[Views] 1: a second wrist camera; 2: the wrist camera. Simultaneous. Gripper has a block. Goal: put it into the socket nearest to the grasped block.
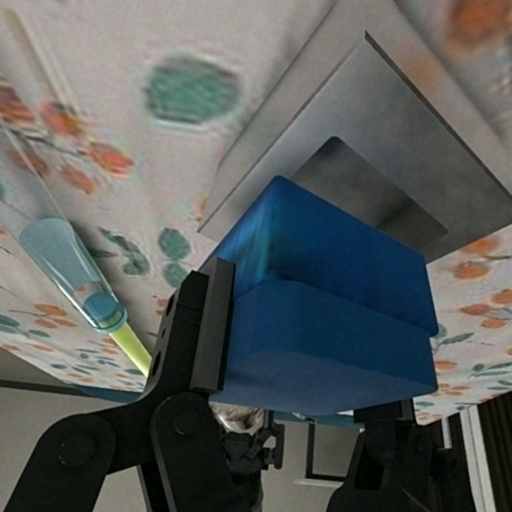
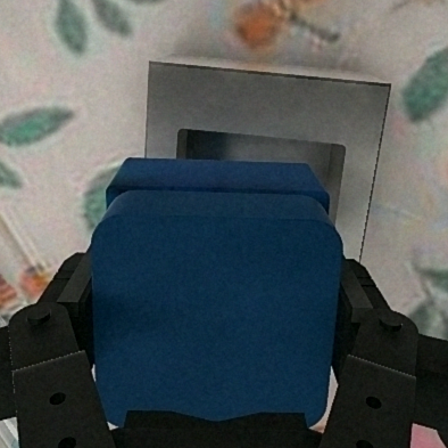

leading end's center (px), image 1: (304,263)
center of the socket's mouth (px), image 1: (338,232)
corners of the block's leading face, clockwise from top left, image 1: (276,169), (426,254), (319,313), (193,271)
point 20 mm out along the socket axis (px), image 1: (336,271)
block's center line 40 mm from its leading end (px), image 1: (302,365)
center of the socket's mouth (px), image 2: (253,213)
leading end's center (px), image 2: (215,243)
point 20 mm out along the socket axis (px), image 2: (253,236)
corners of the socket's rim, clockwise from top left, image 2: (177,127), (347,144), (324,294), (168,277)
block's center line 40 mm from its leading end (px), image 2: (213,310)
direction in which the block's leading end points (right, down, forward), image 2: [-0.02, -0.22, 0.97]
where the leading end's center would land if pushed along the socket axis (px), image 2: (219,218)
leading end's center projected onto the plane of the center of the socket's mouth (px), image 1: (308,222)
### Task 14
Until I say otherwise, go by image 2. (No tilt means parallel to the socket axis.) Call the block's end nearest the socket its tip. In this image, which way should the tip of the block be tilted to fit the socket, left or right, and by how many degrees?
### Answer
Right, 4.1 degrees
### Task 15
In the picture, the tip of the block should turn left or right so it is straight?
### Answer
right
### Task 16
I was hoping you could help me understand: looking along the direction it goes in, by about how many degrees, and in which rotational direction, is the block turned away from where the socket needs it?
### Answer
2.9° counterclockwise
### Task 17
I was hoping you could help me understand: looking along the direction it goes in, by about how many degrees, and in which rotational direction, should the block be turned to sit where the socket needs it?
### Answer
2.9° clockwise
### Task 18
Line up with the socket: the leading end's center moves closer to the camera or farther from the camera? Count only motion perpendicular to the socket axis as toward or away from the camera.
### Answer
closer
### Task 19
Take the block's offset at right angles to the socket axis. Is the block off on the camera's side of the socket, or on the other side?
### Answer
the other side
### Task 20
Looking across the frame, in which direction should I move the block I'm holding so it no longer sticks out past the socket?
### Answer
To the right.
